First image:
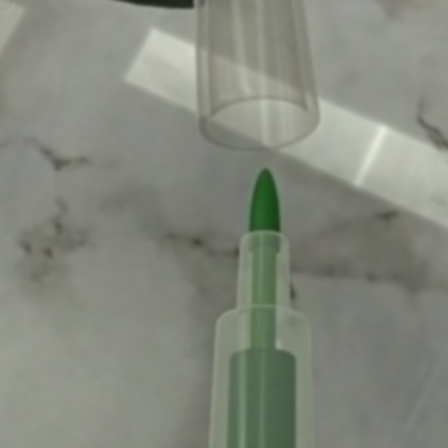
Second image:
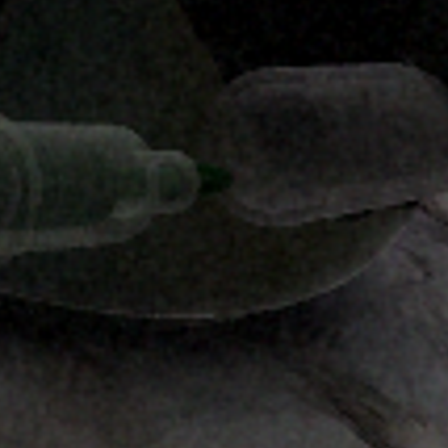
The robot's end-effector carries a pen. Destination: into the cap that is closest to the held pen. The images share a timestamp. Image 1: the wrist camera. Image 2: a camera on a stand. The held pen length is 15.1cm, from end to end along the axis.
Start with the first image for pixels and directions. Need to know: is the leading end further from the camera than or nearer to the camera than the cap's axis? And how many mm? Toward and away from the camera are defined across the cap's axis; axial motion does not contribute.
further, 2.3 mm

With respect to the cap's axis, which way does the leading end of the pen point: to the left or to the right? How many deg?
right, 5 degrees

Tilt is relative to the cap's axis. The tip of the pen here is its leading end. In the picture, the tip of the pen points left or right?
right

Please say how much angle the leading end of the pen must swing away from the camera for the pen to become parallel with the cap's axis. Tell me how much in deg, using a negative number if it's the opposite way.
+1
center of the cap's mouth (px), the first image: [259, 124]
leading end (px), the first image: [265, 168]
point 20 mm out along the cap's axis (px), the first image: [278, 360]
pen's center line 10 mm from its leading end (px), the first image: [263, 282]
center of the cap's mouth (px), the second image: [270, 147]
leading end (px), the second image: [231, 179]
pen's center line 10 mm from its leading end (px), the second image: [142, 182]
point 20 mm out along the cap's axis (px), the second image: [112, 168]
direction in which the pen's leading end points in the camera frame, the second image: [0.60, -0.08, 0.80]
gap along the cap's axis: 3.0 mm
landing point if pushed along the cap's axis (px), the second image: [253, 176]
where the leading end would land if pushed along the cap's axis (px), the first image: [263, 136]

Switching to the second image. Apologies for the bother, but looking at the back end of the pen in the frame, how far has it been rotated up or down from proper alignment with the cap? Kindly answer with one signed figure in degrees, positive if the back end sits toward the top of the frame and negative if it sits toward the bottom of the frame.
+3°

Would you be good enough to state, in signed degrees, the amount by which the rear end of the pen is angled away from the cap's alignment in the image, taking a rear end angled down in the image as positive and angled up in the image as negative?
-3°
